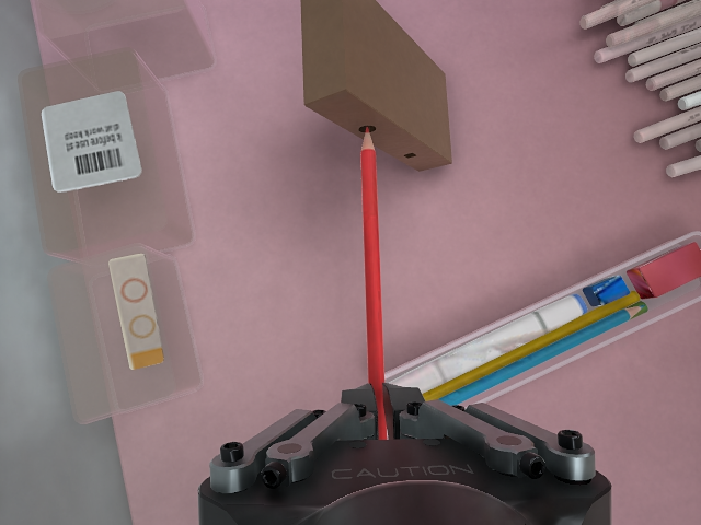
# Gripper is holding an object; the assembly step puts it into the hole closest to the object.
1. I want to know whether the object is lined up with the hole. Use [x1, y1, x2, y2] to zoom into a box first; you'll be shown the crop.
[320, 100, 430, 210]
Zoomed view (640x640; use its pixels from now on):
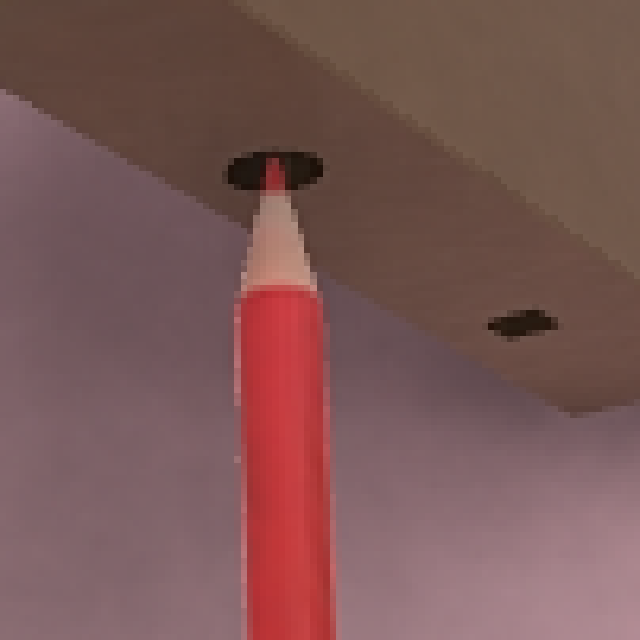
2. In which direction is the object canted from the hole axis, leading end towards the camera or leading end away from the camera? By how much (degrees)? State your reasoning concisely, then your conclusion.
Leading end at (273, 160)
30 mm back along its center line: (285, 489)
If it were straight, that would be at (291, 493)
The difference has a component of 4.3 px towards the camera
At about 3.56 px/mm, that's 4.3 / 3.56 = 1.2 mm
Its tail end leans asin(1.2 / 30) = 2° that way, so its leading end points away from the camera
Answer: away, 2°
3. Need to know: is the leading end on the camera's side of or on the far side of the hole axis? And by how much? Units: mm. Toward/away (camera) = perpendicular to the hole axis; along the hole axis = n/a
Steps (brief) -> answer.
Leading end at (273, 160), hole at (274, 171)
Gap along the axis ≈ 1.9 mm
Pushed straight in, it lands at (272, 139)
Its miss has a component of 31.8 px towards the camera
Scale that way ≈ 4.76 px/mm
Offset = 31.8 / 4.76 = 6.7 mm
Answer: camera's side, 6.7 mm
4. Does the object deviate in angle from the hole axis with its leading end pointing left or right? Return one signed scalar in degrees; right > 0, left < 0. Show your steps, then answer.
Leading end at (273, 160)
30 mm back along its center line: (285, 489)
If it were straight, that would be at (291, 493)
The difference has a component of 5.3 px left
At about 11.76 px/mm, that's 5.3 / 11.76 = 0.5 mm
Its tail end leans asin(0.5 / 30) = 1° that way, so its leading end points right
Answer: 1
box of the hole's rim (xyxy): [224, 149, 325, 192]
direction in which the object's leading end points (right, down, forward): [-0.03, -0.98, 0.19]
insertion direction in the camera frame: [-0.04, -0.99, 0.15]
